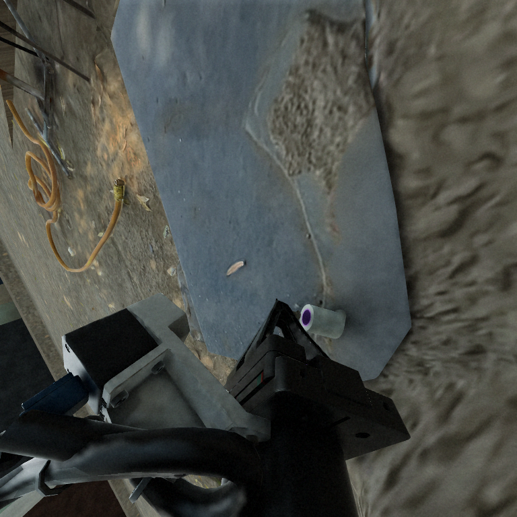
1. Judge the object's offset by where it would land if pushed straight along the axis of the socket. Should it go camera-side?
No.
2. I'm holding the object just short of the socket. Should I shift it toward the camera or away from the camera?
I should shift it away from the camera.
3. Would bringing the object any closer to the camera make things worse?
Yes
